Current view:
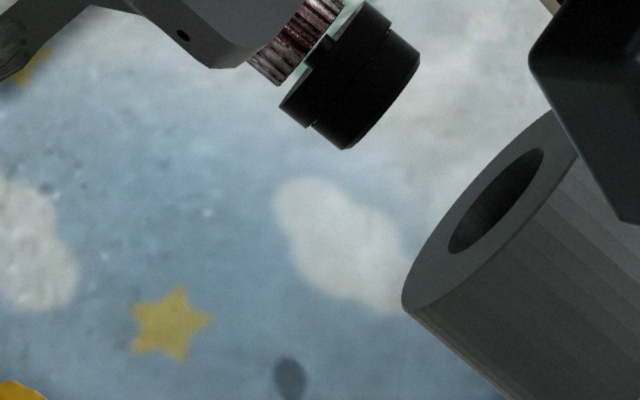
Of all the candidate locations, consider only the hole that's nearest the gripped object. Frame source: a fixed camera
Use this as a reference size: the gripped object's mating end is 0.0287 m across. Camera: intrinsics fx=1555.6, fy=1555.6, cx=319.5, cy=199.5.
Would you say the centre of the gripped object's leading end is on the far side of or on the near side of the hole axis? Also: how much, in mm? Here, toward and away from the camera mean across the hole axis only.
Near side, 0.3 mm

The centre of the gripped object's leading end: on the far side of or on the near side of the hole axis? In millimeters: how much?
Near side, 0.3 mm

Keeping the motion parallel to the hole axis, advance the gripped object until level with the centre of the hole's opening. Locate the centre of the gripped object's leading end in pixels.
(494, 201)

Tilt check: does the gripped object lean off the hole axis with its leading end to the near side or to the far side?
Near side

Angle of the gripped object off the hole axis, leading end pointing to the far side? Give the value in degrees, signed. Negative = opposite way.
-3

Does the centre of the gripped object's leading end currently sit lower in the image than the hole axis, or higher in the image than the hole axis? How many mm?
Lower, 0.3 mm

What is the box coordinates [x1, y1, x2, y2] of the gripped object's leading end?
[344, 56, 424, 153]

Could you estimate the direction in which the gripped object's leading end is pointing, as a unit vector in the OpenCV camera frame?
[0.77, 0.62, 0.10]

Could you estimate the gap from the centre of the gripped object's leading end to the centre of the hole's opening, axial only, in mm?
31.6 mm

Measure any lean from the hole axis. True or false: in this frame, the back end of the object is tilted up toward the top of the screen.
False

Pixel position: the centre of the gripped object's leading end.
(384, 105)

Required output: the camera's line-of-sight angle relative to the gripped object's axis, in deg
85°

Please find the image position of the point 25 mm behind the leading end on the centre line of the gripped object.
(292, 29)

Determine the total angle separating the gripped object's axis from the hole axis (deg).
3°
